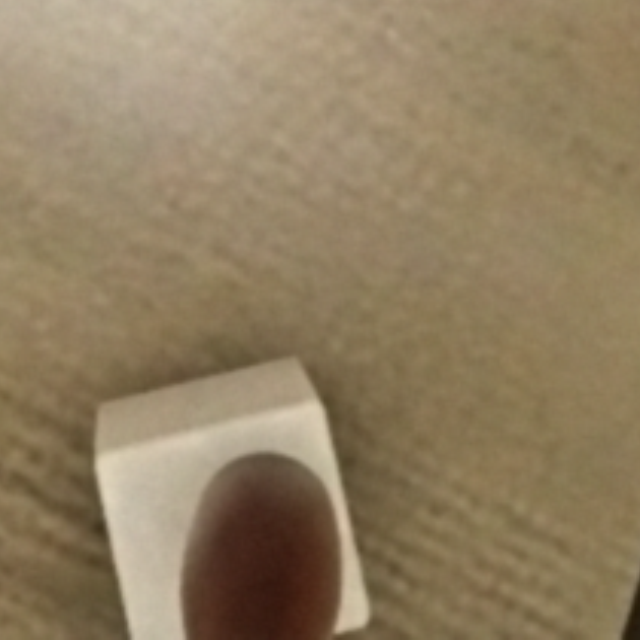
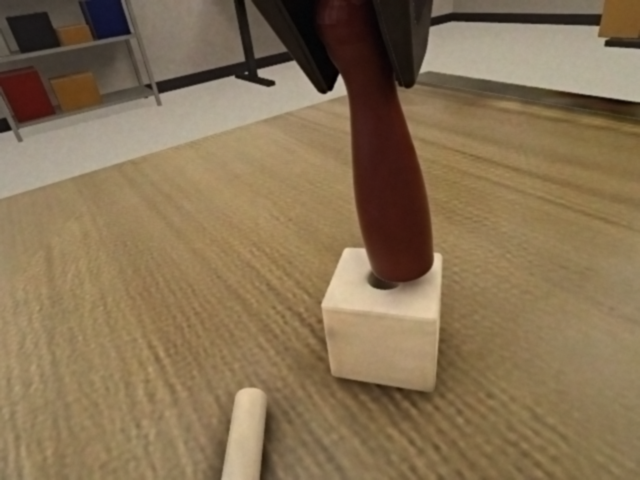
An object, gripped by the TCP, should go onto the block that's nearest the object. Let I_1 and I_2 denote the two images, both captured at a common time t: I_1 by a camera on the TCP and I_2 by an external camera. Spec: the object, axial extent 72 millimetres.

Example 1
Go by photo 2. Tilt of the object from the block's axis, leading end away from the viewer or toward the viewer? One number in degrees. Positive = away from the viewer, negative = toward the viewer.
1
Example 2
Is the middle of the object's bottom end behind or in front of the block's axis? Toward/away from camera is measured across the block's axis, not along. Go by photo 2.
behind
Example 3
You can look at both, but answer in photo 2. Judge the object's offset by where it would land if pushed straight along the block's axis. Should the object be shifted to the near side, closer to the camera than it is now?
Yes
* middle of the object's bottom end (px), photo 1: (265, 519)
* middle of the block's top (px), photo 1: (233, 541)
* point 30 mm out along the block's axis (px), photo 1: (252, 630)
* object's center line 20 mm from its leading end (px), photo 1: (265, 583)
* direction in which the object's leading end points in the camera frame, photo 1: [0.03, 0.01, 1.00]
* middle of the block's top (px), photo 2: (384, 277)
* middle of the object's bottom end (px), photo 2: (402, 264)
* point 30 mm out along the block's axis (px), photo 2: (380, 179)
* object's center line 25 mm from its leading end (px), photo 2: (390, 184)
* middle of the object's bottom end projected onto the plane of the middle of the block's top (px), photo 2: (402, 272)
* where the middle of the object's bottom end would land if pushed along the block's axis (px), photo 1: (263, 512)
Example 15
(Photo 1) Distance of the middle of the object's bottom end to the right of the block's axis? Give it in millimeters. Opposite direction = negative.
5
